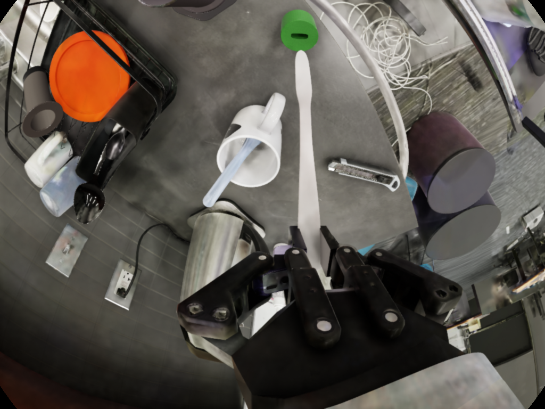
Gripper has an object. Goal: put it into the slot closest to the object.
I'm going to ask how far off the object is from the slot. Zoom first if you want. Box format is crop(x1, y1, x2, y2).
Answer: crop(260, 0, 360, 100)
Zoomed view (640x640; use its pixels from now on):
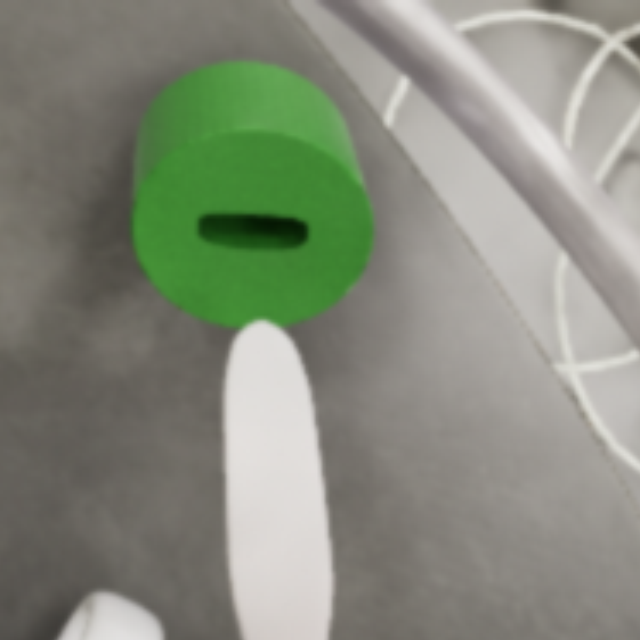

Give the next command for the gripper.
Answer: Tilt the object's tail end 10° nearer to the camera, pivoting on its leading end. Move the object 4.3 mm nearer to the camera. Then guide it straight in.
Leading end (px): (262, 324)
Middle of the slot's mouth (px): (252, 232)
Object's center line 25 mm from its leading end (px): (270, 414)
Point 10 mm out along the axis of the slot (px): (255, 252)
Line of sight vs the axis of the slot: 24°
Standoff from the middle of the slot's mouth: 32.4 mm
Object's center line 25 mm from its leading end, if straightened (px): (268, 393)
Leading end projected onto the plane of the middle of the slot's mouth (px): (254, 251)
